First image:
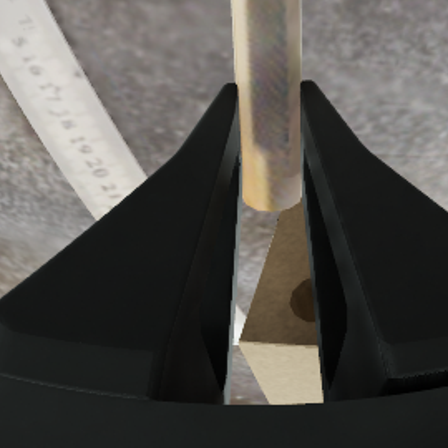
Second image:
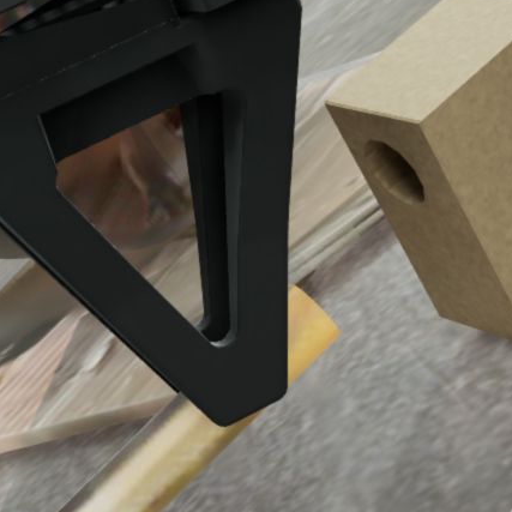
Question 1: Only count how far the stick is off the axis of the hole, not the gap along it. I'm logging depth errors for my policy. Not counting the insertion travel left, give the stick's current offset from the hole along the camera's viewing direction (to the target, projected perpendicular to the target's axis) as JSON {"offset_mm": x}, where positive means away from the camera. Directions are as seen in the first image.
{"offset_mm": 8.8}
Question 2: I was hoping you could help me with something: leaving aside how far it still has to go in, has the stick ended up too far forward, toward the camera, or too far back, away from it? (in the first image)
back
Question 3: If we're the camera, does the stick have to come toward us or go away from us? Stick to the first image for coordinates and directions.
toward us
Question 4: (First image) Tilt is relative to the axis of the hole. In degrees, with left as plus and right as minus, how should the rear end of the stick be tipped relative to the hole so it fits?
+11°
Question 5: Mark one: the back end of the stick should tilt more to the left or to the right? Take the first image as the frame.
left
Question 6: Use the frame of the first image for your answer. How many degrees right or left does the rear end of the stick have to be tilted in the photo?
11° left.
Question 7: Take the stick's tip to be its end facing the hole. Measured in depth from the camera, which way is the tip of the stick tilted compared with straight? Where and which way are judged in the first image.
Toward the camera
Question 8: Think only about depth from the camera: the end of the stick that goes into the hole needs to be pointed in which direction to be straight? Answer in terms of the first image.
Away from the camera
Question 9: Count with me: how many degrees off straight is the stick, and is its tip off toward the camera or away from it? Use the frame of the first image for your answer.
5 degrees, toward the camera.
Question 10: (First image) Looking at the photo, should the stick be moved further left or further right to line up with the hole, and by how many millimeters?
Further right, 4.5 mm
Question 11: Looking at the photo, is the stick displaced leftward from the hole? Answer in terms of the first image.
Yes
